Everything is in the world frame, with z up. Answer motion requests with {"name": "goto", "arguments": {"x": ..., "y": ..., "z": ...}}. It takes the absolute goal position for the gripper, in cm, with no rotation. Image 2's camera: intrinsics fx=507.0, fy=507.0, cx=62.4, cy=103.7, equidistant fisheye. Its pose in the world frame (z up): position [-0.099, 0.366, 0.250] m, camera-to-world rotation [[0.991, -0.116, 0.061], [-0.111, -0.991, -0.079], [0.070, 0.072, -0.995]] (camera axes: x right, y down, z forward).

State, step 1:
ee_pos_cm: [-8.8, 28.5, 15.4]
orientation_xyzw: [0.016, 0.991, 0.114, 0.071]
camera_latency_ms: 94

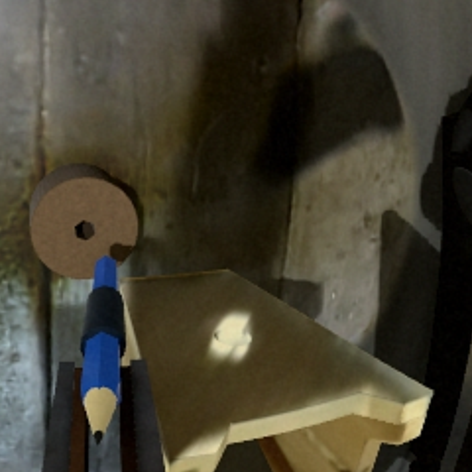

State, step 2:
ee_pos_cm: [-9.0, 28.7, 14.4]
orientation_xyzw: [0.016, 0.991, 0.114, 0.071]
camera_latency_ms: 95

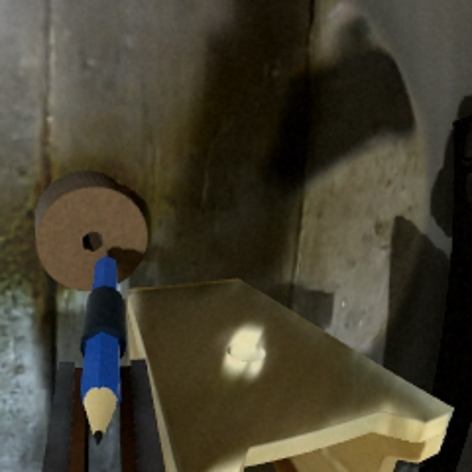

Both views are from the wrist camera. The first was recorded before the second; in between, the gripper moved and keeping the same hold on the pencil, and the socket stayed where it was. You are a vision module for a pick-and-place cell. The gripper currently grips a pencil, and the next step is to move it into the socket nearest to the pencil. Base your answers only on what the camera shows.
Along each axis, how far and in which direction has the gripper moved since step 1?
[-0.2, 0.2, -1.0]
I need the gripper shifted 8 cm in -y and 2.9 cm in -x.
{"name": "goto", "arguments": {"x": -11.9, "y": 20.7, "z": 14.4}}
